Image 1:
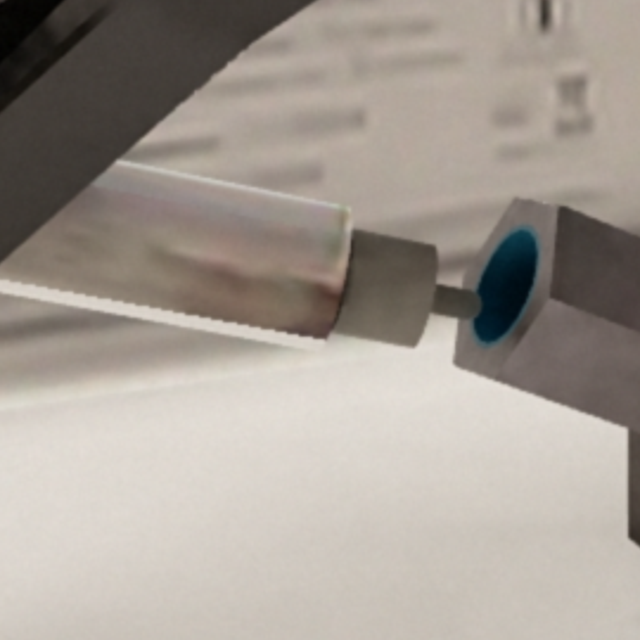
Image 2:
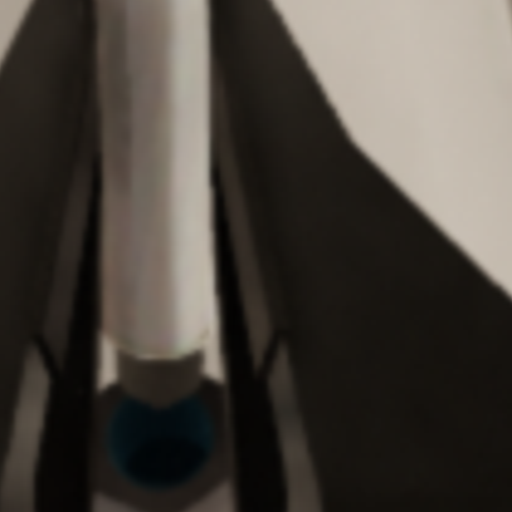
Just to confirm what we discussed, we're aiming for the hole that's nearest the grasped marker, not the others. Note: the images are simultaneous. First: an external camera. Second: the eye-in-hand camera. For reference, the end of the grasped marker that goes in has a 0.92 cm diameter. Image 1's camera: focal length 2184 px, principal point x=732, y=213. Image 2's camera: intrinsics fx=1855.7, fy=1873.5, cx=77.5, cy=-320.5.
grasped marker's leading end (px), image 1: x=481, y=307
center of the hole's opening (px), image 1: x=504, y=286
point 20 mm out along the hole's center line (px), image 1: x=301, y=207
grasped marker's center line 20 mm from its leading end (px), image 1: x=256, y=263
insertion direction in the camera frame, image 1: [0.80, 0.34, 0.50]
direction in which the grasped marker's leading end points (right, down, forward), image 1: [0.92, 0.20, 0.33]
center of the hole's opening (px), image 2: x=160, y=435
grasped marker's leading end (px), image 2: x=160, y=405
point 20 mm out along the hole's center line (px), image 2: x=141, y=334
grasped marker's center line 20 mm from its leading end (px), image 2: x=157, y=261
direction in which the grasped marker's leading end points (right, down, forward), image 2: [0.04, 0.89, 0.45]
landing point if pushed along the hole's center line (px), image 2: x=161, y=407
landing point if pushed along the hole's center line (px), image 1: x=486, y=309

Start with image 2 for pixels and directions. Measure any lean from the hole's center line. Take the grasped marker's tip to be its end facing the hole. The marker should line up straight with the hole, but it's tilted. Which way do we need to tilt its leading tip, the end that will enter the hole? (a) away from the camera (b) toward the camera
a

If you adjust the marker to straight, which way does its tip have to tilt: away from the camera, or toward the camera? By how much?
Away from the camera, 13 degrees

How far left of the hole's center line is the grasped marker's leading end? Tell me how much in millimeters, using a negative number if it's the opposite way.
-0.6

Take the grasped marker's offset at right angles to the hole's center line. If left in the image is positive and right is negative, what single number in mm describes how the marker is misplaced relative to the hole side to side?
-0.6 mm

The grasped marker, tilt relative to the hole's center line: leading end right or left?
left

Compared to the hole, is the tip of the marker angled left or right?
Left.

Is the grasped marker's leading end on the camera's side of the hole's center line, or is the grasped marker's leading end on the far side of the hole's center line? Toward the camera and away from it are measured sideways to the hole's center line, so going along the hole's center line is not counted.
far side

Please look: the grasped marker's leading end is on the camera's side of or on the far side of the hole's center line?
far side

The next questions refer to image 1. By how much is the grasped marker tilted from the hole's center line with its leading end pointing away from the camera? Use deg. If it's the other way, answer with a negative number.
-11

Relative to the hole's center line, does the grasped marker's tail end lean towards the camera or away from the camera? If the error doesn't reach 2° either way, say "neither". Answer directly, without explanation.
away
